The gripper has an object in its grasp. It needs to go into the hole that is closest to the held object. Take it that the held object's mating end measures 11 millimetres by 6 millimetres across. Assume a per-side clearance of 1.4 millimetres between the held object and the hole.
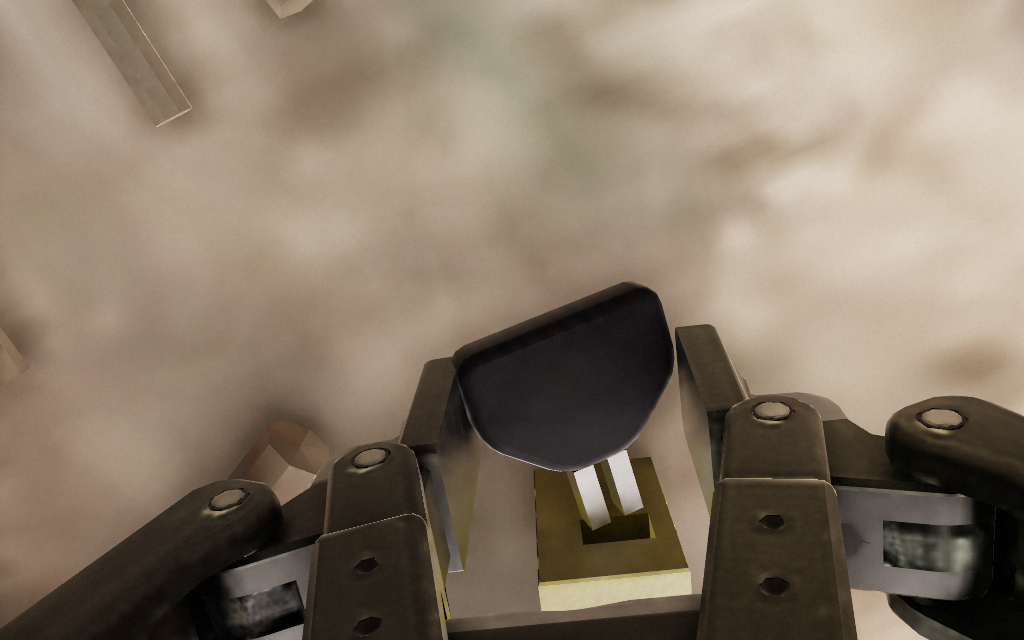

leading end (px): (612, 512)
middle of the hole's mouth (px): (616, 528)
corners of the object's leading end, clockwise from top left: (581, 516), (630, 494), (643, 507), (592, 530)
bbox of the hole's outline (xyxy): [579, 512, 655, 544]
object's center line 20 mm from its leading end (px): (583, 422)
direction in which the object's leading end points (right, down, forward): [0.30, 0.91, 0.29]
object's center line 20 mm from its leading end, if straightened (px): (603, 418)
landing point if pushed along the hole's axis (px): (613, 523)
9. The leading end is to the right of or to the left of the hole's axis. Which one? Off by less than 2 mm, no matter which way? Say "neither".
neither
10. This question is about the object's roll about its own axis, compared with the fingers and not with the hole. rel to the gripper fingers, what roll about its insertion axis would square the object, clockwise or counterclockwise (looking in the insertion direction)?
clockwise
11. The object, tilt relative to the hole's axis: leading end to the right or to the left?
right
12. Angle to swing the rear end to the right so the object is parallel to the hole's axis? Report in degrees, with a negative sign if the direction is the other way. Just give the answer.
10.7
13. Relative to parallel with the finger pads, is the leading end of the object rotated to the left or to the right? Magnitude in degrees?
right, 8.7 degrees
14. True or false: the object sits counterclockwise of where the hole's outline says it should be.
True.
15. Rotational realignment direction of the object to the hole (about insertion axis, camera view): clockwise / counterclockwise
clockwise
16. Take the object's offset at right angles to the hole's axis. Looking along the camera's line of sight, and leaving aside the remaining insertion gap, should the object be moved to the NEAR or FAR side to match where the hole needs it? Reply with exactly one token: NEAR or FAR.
NEAR
